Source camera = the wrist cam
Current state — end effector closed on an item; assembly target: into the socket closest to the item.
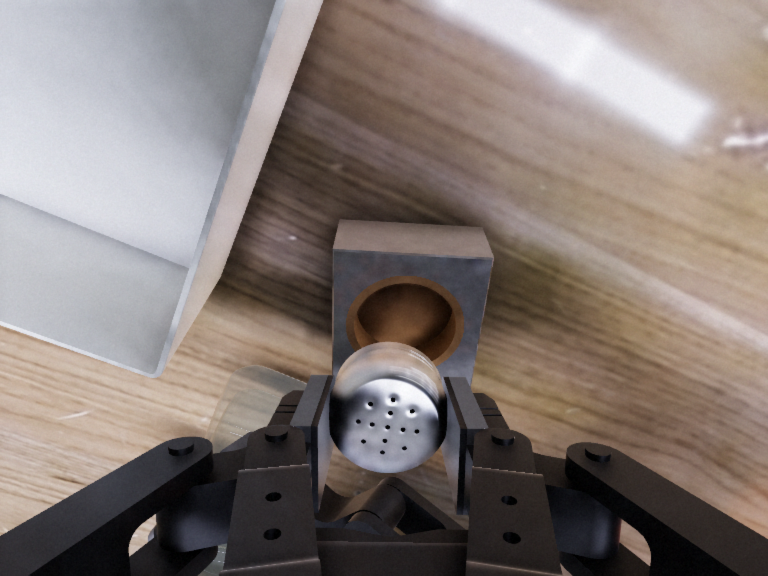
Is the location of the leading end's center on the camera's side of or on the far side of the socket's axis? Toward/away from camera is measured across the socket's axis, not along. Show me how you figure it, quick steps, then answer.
Leading end at (388, 392), socket at (404, 327)
Gap along the axis ≈ 26.8 mm
Pushed straight in, it lands at (389, 341)
Its miss has a component of 13.6 px away from the camera
Scale that way ≈ 2.35 px/mm
Offset = 13.6 / 2.35 = 5.8 mm
=> far side

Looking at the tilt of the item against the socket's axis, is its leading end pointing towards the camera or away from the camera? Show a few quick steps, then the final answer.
Leading end at (388, 392)
20 mm back along its center line: (387, 426)
If it were straight, that would be at (388, 441)
The difference has a component of 13.8 px towards the camera
At about 2.68 px/mm, that's 13.8 / 2.68 = 5.1 mm
Its rear end leans asin(5.1 / 20) = 15° that way, so its leading end points away from the camera
=> away

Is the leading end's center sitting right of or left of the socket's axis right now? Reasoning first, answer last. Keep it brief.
Leading end at (388, 392), socket at (404, 327)
Gap along the axis ≈ 26.8 mm
Pushed straight in, it lands at (389, 341)
Its miss has a component of 16.1 px left
Scale that way ≈ 2.86 px/mm
Offset = 16.1 / 2.86 = 5.6 mm
=> left
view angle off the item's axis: 26°
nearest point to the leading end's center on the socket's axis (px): (406, 377)
